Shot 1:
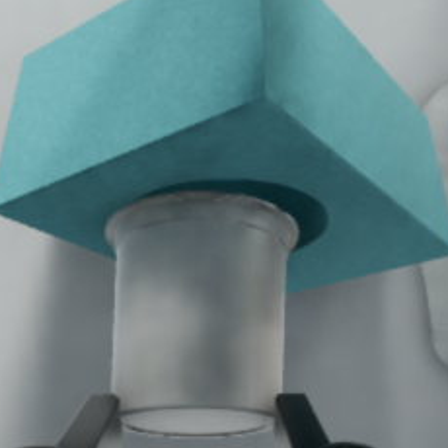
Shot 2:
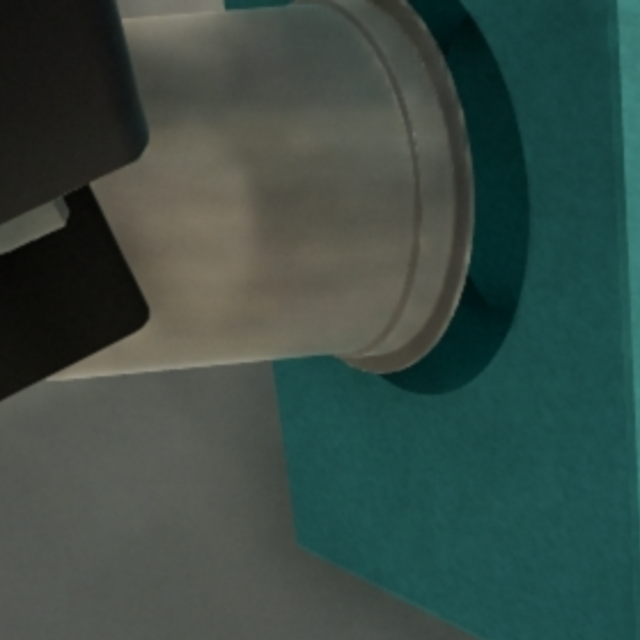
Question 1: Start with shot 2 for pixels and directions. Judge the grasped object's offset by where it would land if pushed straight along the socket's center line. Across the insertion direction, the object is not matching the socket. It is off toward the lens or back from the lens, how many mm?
Back from the lens, 6.6 mm.

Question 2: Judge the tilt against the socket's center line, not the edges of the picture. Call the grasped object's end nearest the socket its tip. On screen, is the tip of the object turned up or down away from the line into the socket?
down

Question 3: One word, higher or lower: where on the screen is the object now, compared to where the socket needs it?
higher

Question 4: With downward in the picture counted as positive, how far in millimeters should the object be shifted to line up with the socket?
+1.4 mm
